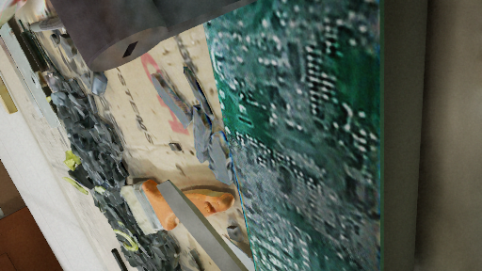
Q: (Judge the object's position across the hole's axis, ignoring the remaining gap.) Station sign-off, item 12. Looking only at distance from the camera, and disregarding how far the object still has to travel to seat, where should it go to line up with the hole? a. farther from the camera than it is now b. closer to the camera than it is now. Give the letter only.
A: b
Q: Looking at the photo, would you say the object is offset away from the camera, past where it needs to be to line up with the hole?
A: Yes
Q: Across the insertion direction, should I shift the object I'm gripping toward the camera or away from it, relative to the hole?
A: I should shift it toward the camera.
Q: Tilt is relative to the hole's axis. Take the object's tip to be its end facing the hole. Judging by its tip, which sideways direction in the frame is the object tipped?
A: Left
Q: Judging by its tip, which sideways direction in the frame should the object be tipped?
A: Right
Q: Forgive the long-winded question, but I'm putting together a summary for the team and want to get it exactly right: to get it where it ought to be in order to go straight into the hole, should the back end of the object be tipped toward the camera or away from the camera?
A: Toward
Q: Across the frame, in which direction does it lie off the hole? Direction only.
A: left
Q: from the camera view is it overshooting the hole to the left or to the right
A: to the left
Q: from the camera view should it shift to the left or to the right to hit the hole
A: to the right
